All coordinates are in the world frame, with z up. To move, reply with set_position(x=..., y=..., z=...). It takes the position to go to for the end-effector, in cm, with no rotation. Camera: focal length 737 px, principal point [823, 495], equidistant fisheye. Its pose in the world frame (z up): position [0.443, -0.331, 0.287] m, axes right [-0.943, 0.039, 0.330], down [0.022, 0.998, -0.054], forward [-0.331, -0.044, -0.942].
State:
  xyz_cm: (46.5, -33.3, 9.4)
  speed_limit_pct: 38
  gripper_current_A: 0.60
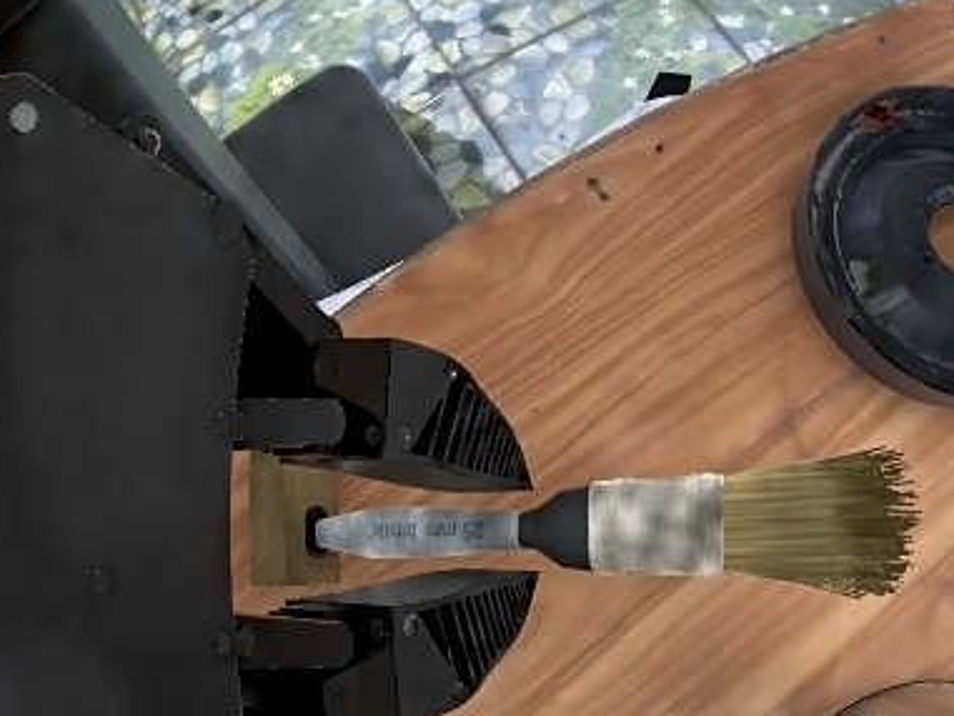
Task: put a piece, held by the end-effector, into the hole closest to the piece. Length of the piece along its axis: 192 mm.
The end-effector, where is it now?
(46.5, -33.3, 9.4)
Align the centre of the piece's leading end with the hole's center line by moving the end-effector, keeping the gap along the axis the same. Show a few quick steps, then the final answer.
Now at (46.5, -33.3, 9.4)
Move by (0.0, -0.1, 0.0)
x: 46.5 + 0.0 = 46.5
y: -33.3 - 0.1 = -33.4
z: 9.4 + 0.0 = 9.4
Answer: set_position(x=46.5, y=-33.4, z=9.4)
